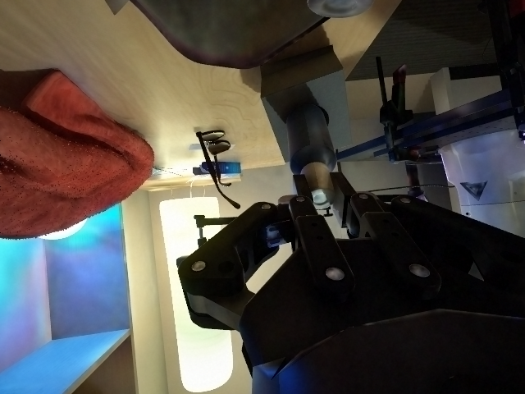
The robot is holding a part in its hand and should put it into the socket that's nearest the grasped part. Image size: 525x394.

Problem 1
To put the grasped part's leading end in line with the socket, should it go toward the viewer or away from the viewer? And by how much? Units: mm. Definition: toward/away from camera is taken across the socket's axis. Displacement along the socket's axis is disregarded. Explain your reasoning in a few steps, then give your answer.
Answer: Leading end at (304, 120), socket at (308, 123)
Gap along the axis ≈ 3.0 mm
Pushed straight in, it lands at (304, 119)
Its miss has a component of 5.4 px toward the viewer
Scale that way ≈ 0.92 px/mm
Offset = 5.4 / 0.92 = 5.9 mm
Answer: 5.9 mm away

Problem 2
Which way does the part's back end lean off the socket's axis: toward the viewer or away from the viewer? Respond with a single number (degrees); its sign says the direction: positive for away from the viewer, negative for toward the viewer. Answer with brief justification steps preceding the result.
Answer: If it were straight, the part would be seen about 30° from end-on
It's seen about 29° from end-on
Its back end leans 30 - 29 = 1° toward the viewer, so its leading end points away from the viewer
Answer: -1
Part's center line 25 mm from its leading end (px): (308, 134)
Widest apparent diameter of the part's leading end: 38 px
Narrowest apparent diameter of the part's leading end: 32 px
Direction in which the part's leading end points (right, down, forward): [0.01, -0.71, 0.70]
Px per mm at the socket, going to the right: 1.1
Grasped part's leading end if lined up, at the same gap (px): (309, 125)
